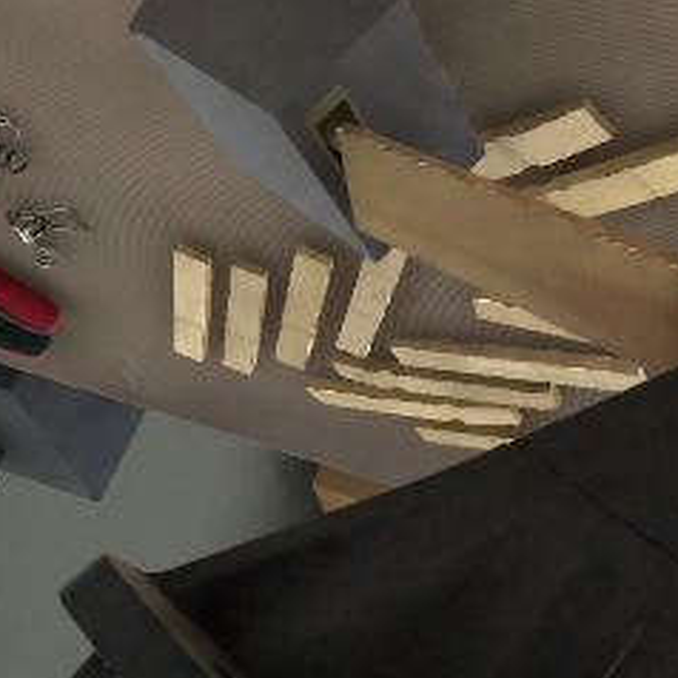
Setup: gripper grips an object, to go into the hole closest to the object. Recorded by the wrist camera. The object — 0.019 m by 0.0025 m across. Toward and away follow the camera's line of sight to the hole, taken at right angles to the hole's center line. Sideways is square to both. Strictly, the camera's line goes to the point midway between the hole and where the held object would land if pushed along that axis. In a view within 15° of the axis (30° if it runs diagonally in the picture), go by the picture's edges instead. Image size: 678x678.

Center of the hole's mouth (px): (360, 160)
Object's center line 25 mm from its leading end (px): (465, 227)
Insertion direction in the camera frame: [-0.66, -0.40, 0.64]
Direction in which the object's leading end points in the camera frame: [-0.73, -0.31, 0.61]
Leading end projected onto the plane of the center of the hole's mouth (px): (339, 169)
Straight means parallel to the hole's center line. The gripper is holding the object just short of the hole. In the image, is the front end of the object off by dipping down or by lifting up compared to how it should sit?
down
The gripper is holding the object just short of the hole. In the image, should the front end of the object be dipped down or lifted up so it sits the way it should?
up
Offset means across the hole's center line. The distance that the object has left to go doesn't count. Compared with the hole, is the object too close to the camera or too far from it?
Too close
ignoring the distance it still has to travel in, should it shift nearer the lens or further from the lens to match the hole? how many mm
further from the lens, 2.9 mm
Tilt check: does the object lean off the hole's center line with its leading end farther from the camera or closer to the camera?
Closer
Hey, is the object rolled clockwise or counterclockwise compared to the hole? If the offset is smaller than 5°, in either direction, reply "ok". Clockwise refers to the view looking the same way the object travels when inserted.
Clockwise
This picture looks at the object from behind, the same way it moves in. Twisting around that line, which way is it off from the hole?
Clockwise.
